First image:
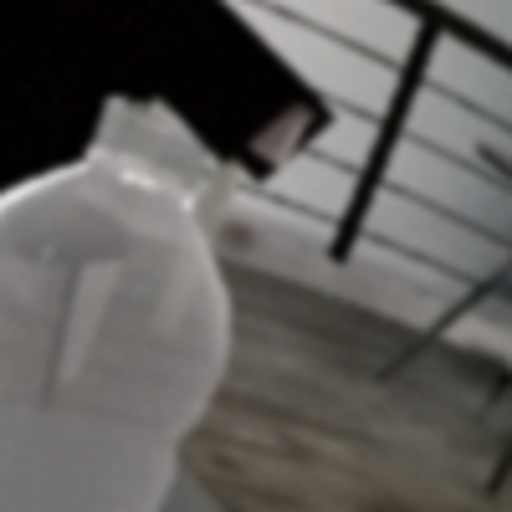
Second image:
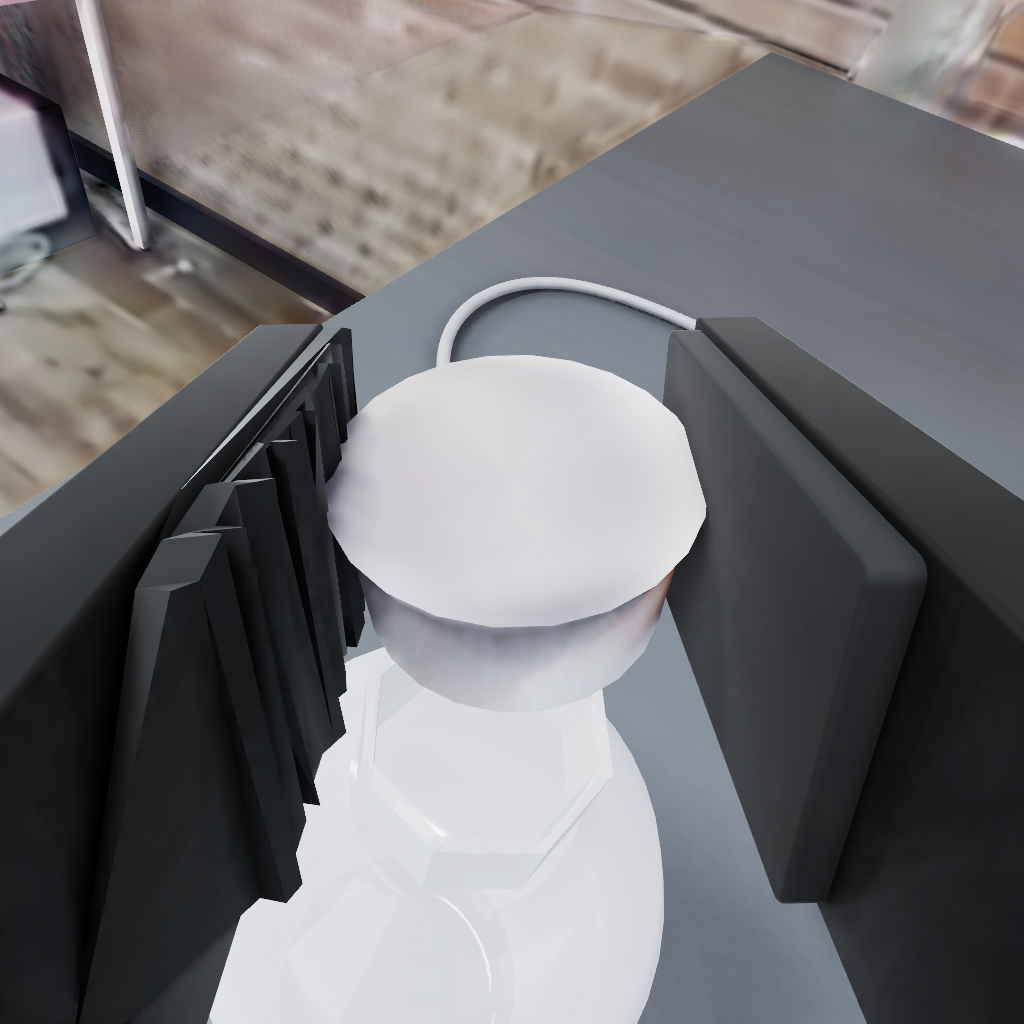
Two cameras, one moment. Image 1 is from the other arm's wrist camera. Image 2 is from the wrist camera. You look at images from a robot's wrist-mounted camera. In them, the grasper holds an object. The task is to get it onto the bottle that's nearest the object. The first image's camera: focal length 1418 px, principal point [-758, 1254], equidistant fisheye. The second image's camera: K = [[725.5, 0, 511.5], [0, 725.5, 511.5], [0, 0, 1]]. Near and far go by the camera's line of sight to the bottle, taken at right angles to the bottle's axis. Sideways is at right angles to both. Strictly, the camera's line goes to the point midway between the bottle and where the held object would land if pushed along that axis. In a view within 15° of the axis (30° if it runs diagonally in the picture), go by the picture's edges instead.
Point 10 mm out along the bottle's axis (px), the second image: [503, 673]
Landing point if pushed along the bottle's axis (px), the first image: [214, 149]
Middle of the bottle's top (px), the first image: [161, 120]
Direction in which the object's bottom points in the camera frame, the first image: [-0.15, 0.52, 0.84]

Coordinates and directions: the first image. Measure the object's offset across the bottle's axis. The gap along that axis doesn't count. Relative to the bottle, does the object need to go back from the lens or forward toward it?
Back from the lens, 6 mm.

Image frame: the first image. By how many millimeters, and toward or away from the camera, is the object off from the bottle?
6 mm toward the camera.
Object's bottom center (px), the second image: [514, 577]
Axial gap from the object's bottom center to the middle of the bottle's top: 5 mm
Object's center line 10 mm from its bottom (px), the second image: [515, 515]
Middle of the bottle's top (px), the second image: [487, 720]
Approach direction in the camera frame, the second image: [-0.17, 0.63, 0.75]
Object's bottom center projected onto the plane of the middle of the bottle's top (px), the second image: [507, 601]

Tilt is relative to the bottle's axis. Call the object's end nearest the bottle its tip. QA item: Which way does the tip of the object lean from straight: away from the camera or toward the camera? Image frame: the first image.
The tip leans 9° toward the camera.

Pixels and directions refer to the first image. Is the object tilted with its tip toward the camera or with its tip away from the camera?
It's tilted 9° with its tip toward the camera.

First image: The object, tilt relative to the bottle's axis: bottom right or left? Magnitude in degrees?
5° left

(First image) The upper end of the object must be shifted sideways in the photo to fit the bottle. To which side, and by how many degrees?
Left, 5°
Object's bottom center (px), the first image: [220, 132]
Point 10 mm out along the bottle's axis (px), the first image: [173, 84]

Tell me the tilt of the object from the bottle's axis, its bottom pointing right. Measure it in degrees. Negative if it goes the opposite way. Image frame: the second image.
10

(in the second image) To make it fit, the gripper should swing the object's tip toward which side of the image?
Left
